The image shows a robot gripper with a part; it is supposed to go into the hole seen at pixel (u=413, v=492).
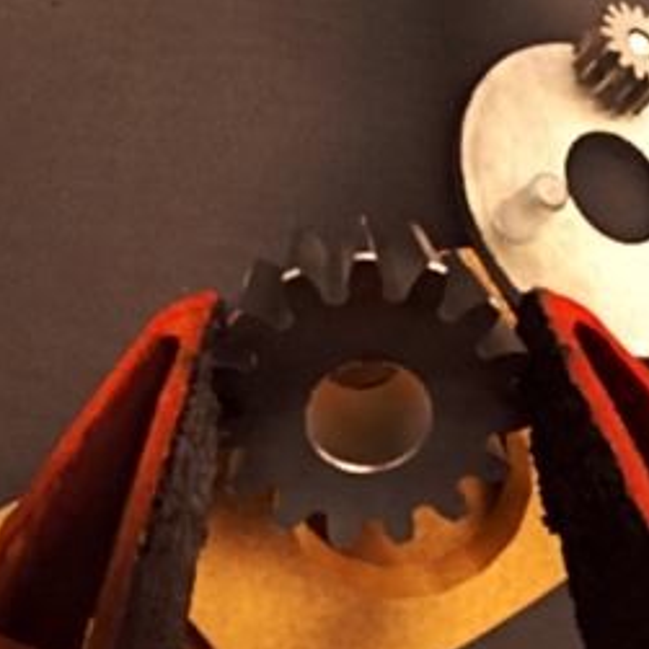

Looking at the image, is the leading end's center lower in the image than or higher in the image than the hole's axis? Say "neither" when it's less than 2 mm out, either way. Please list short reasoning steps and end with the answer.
Leading end at (359, 345), hole at (413, 492)
Gap along the axis ≈ 8.5 mm
Pushed straight in, it lands at (355, 339)
Its miss has a component of 155.1 px toward the top of the picture
Scale that way ≈ 5.56 px/mm
Offset = 155.1 / 5.56 = 27.9 mm
Answer: Higher

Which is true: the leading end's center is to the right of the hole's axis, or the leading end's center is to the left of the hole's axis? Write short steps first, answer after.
Leading end at (359, 345), hole at (413, 492)
Gap along the axis ≈ 8.5 mm
Pushed straight in, it lands at (355, 339)
Its miss has a component of 58.7 px to the left
Scale that way ≈ 5.84 px/mm
Offset = 58.7 / 5.84 = 10.1 mm
Answer: Left

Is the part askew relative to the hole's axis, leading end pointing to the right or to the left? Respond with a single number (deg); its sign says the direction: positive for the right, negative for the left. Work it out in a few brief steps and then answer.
Leading end at (359, 345)
20 mm back along its center line: (366, 401)
If it were straight, that would be at (372, 363)
The difference has a component of 4.7 px to the left
At about 7.74 px/mm, that's 4.7 / 7.74 = 0.6 mm
Its tail end leans asin(0.6 / 20) = 2° that way, so its leading end points to the right
Answer: +2

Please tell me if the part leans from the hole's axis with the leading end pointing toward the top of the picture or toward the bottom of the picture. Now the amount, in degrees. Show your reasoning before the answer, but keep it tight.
Leading end at (359, 345)
20 mm back along its center line: (366, 401)
If it were straight, that would be at (372, 363)
The difference has a component of 39.0 px toward the bottom of the picture
At about 7.48 px/mm, that's 39.0 / 7.48 = 5.2 mm
Its tail end leans asin(5.2 / 20) = 15° that way, so its leading end points toward the top of the picture
Answer: 15° up

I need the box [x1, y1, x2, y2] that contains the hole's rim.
[287, 374, 531, 599]

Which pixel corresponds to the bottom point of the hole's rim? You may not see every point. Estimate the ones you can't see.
(409, 599)

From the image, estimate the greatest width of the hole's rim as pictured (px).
248

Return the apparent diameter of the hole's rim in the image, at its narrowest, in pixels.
220

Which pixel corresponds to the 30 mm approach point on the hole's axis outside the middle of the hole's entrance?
(446, 559)

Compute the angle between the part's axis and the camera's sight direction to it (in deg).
22

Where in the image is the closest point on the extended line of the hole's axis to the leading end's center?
(420, 508)

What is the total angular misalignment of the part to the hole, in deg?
15
